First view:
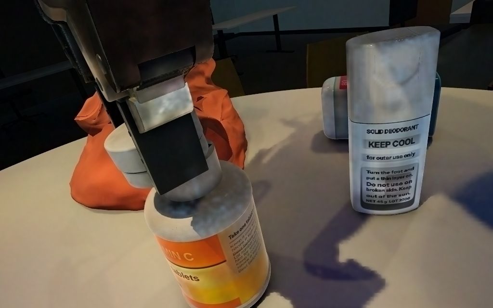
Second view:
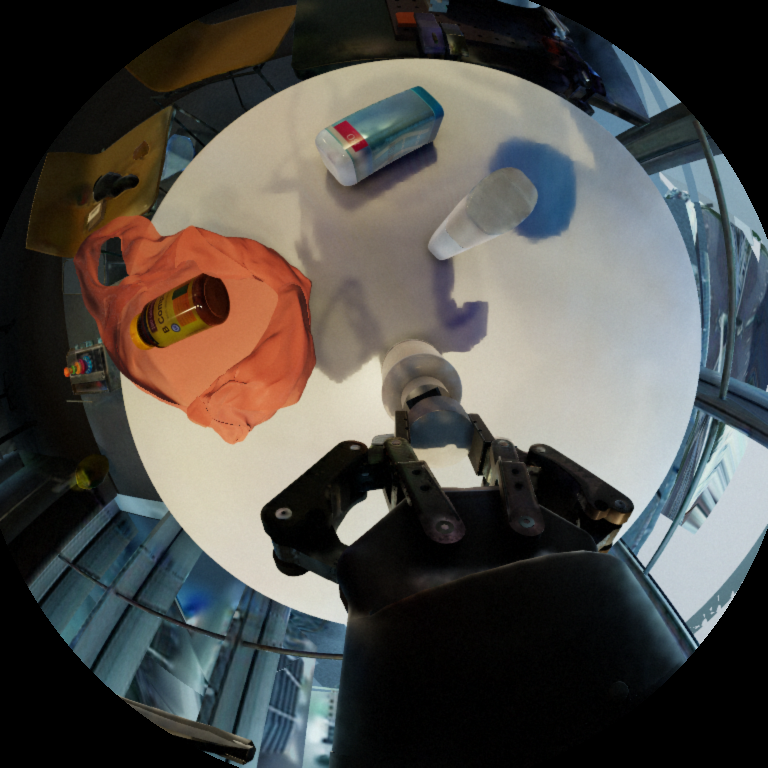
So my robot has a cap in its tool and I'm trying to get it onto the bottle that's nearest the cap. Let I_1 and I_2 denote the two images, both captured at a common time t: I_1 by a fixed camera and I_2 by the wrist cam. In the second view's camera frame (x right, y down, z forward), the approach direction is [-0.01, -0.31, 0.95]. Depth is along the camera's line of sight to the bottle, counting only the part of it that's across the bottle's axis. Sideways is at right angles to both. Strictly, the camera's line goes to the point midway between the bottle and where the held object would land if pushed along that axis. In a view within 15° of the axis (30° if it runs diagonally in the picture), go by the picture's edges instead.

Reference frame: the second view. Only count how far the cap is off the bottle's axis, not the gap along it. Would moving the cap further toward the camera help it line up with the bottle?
Yes
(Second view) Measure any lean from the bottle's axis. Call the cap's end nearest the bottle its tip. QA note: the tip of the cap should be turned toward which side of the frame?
Left
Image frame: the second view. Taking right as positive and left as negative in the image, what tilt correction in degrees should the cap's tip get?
-5°
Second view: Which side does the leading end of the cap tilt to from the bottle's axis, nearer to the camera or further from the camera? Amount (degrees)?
nearer, 3 deg
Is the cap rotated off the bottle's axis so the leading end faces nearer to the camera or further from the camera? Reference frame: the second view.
nearer
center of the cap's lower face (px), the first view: [168, 160]
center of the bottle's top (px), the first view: [182, 153]
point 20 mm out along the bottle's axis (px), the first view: [169, 116]
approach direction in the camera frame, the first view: [0.20, 0.84, 0.50]
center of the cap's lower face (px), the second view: [436, 424]
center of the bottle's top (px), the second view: [428, 408]
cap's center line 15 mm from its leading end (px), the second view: [439, 437]
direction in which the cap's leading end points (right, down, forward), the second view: [0.04, -0.38, 0.92]
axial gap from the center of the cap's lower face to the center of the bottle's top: 3.2 mm
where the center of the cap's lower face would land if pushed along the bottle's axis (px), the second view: [435, 421]
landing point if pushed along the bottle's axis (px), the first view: [170, 166]
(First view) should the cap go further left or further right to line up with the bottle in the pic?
further right
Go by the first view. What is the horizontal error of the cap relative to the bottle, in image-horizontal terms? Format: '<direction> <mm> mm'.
left 7.2 mm
